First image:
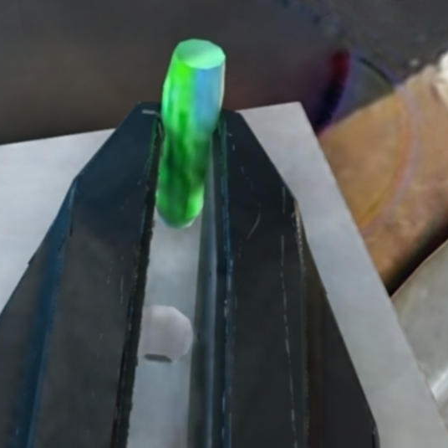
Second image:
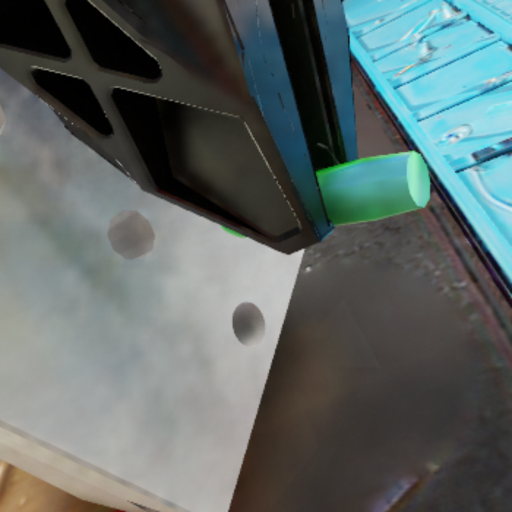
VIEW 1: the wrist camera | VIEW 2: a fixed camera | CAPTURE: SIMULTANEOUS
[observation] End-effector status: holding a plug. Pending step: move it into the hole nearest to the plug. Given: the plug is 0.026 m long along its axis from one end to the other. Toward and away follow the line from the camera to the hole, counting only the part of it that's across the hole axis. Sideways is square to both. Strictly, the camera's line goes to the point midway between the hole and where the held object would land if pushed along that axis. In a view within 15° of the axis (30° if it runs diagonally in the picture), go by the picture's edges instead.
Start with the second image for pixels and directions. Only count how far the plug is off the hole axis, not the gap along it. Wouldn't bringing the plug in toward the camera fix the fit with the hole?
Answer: Yes
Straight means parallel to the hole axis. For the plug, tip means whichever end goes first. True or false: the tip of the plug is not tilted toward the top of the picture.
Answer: False
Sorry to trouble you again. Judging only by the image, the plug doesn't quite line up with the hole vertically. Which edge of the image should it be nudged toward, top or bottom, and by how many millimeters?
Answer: Top, 5 mm
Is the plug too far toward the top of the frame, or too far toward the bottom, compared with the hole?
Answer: Too far toward the bottom
